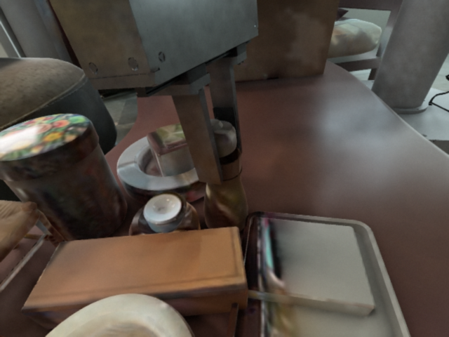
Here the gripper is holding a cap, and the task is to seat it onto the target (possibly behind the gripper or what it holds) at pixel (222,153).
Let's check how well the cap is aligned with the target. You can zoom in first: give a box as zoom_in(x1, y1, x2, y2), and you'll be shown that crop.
zoom_in(170, 90, 270, 190)
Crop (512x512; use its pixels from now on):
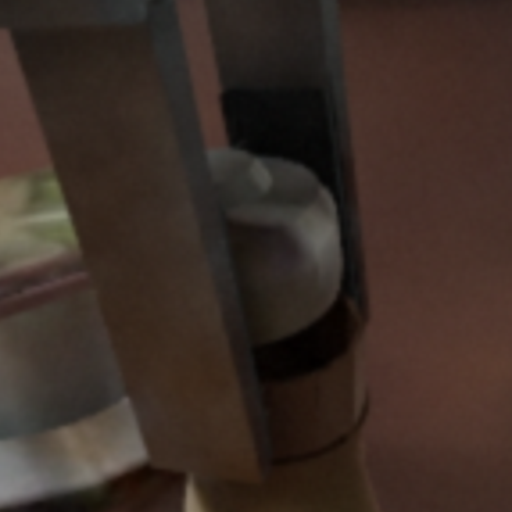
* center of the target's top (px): (267, 327)
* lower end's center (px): (232, 294)
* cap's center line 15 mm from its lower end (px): (220, 222)
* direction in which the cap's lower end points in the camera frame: [0.13, 0.81, 0.57]
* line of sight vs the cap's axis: 61°
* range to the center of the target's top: 21.6 cm
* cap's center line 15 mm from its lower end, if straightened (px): (226, 224)
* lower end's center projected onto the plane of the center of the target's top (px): (234, 312)
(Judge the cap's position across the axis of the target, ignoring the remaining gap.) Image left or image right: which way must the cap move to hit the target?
Image right
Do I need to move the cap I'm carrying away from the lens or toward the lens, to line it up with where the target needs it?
I need to move it toward the lens.
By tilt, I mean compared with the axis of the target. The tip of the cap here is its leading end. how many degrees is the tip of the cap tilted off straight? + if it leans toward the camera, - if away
+4°
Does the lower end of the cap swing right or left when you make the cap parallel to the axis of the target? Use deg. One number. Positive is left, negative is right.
4
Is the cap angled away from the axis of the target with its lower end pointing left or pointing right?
right
